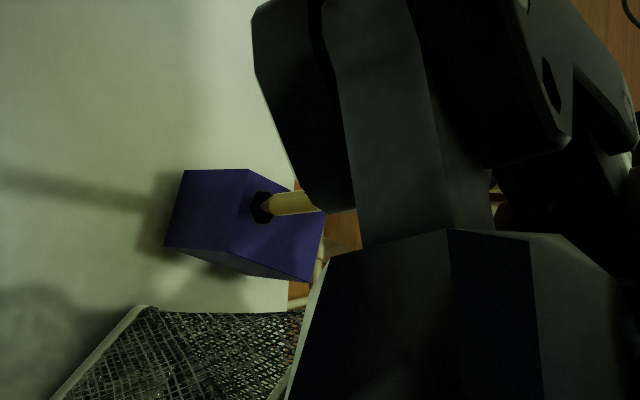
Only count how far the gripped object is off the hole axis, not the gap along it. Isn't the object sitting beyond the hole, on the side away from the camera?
No
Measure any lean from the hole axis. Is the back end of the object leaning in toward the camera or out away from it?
toward
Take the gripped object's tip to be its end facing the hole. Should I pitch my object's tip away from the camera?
No.
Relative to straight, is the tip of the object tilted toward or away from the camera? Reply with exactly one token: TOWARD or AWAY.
AWAY
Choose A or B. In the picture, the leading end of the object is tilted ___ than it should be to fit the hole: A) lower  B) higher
A
